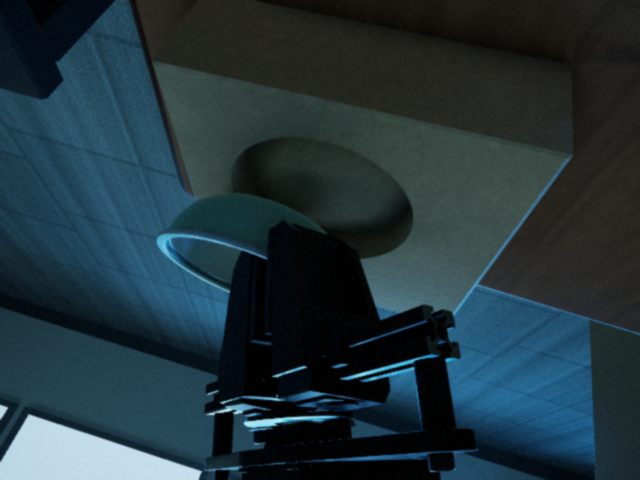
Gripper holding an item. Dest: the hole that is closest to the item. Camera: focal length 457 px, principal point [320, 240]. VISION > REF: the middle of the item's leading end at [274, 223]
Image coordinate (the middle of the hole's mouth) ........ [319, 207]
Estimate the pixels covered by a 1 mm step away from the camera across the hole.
1.6
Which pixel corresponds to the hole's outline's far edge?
[300, 249]
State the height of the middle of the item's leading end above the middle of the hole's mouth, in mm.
5 mm
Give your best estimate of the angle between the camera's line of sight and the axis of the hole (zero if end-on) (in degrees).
55°
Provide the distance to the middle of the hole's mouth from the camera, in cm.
16.7 cm
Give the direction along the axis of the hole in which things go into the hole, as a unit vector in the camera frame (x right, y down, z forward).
[0.27, -0.81, 0.52]
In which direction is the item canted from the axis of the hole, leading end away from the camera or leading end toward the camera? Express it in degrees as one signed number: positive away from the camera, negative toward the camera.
-10
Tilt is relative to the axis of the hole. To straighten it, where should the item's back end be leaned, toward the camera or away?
It should be leaned toward the camera.
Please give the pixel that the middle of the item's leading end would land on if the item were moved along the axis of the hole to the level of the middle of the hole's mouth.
[278, 212]
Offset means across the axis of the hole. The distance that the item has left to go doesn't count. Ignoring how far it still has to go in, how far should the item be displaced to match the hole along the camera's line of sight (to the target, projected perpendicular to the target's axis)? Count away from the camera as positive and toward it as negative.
-13 mm
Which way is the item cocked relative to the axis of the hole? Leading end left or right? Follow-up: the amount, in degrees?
0°
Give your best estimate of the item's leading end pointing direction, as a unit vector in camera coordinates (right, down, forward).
[0.32, -0.88, 0.36]
